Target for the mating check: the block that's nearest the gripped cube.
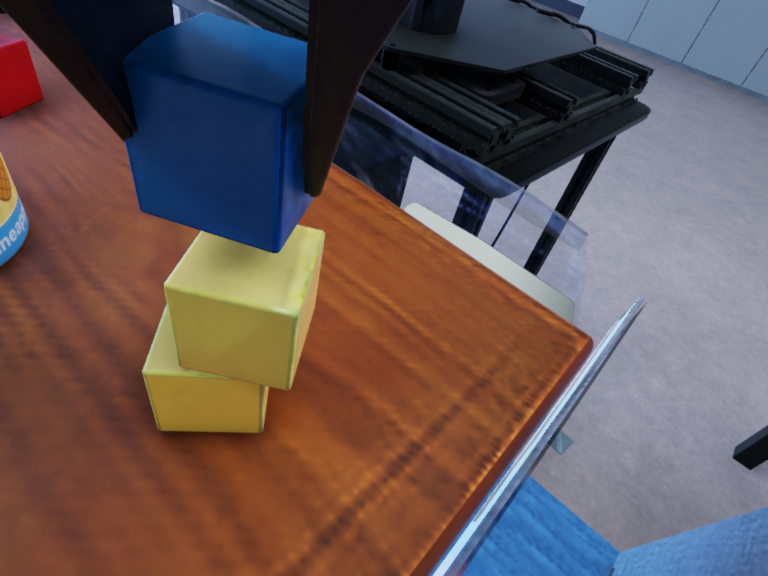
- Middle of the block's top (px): (252, 254)
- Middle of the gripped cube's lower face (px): (242, 195)
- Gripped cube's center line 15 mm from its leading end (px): (240, 130)
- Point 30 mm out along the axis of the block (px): (252, 134)
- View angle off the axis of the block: 49 degrees
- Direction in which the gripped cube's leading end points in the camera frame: [-0.19, 0.70, 0.69]
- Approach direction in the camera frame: [-0.19, 0.71, 0.68]
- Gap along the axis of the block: 14.0 mm
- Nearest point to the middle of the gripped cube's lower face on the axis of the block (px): (252, 204)

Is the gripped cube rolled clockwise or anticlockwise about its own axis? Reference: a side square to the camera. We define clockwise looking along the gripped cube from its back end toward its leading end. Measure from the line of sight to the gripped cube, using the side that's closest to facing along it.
Clockwise

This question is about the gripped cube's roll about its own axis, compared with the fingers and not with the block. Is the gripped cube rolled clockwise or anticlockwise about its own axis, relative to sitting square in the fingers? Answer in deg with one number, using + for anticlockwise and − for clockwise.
-12

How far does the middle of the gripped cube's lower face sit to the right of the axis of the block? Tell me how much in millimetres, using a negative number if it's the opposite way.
-2.0

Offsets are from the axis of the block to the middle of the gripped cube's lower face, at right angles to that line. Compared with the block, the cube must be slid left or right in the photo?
Right

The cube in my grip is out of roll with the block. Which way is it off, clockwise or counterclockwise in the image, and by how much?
Clockwise, by 8°.

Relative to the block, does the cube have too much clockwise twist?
Yes.

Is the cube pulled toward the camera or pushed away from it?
pushed

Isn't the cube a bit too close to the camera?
No

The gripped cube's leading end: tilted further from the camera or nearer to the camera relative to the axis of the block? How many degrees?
1 degree further

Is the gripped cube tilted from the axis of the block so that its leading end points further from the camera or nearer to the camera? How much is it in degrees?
1 degree further
